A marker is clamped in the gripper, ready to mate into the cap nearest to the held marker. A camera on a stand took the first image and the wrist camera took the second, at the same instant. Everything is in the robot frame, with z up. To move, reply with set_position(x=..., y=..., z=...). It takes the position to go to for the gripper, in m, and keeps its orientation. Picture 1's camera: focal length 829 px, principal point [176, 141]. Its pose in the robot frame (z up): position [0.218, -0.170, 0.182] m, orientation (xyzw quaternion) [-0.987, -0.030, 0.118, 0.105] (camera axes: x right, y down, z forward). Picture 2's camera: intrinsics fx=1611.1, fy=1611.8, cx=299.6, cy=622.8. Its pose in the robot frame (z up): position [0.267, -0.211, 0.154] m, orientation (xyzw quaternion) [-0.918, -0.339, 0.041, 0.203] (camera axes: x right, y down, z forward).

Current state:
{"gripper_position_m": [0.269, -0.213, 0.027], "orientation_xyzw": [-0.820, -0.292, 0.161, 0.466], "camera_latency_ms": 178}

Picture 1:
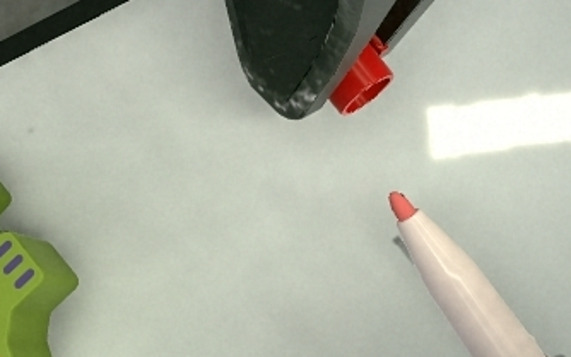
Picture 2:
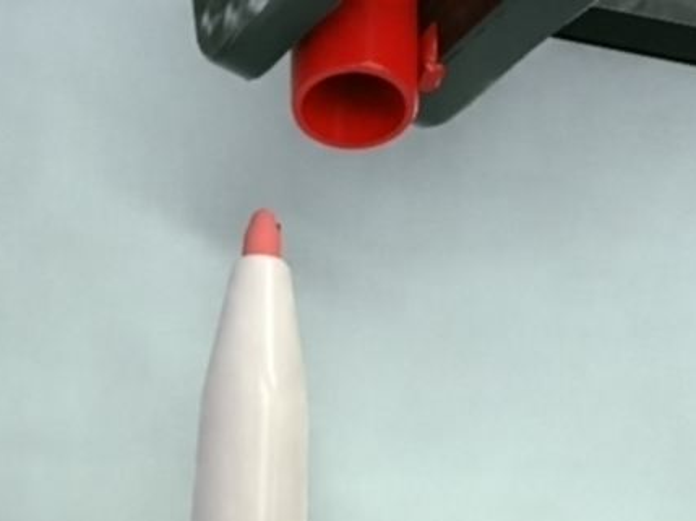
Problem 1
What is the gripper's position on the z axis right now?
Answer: 0.027

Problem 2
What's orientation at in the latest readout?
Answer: [-0.820, -0.292, 0.161, 0.466]

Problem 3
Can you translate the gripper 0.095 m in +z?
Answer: set_position(x=0.269, y=-0.213, z=0.122)
